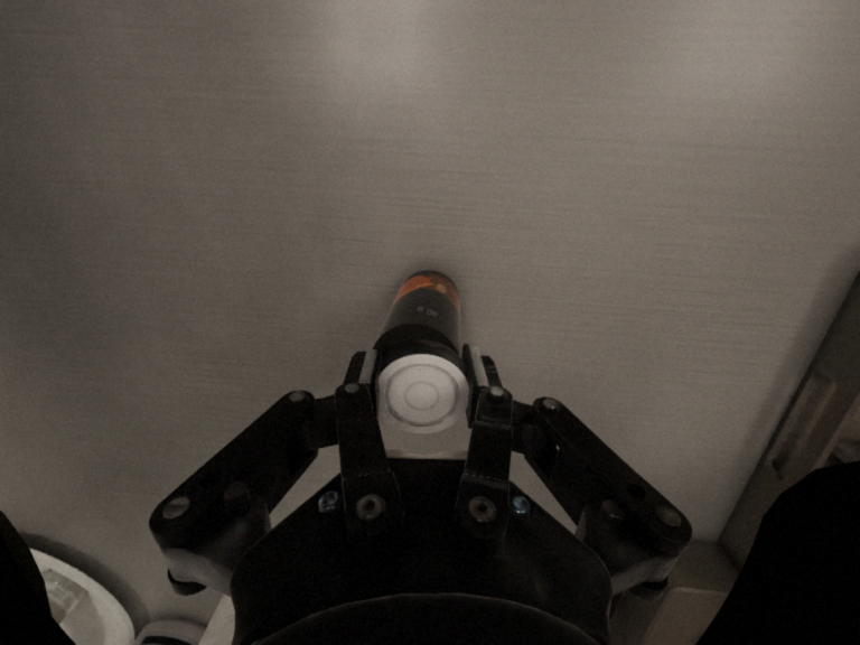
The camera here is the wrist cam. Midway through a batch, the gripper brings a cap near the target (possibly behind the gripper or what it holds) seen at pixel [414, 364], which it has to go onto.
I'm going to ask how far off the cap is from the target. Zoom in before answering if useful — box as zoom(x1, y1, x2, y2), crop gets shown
zoom(320, 300, 500, 480)
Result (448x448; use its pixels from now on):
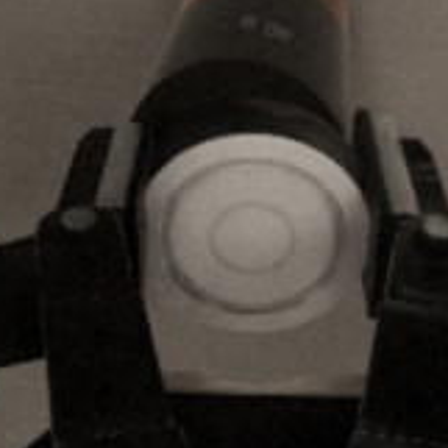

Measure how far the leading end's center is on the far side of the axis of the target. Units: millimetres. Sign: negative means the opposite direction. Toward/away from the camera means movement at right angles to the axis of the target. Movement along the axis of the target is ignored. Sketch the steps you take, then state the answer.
Leading end at (253, 197), target at (235, 160)
Gap along the axis ≈ 1.9 mm
Pushed straight on, it lands at (254, 191)
Its miss has a component of 26.7 px farther from the camera
Scale that way ≈ 4.71 px/mm
Offset = 26.7 / 4.71 = 5.7 mm
Answer: 5.7

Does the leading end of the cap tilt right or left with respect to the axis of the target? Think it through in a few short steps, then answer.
Leading end at (253, 197)
10 mm back along its center line: (253, 229)
If it were straight, that would be at (248, 228)
The difference has a component of 4.6 px right
At about 5.81 px/mm, that's 4.6 / 5.81 = 0.8 mm
Its rear end leans asin(0.8 / 10) = 5° that way, so its leading end points left
Answer: Left

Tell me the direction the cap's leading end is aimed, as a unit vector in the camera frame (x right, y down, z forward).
[0.00, -0.43, 0.90]

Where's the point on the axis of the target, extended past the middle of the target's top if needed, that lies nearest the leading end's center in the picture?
(234, 166)

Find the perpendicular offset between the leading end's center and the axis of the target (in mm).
7.3 mm
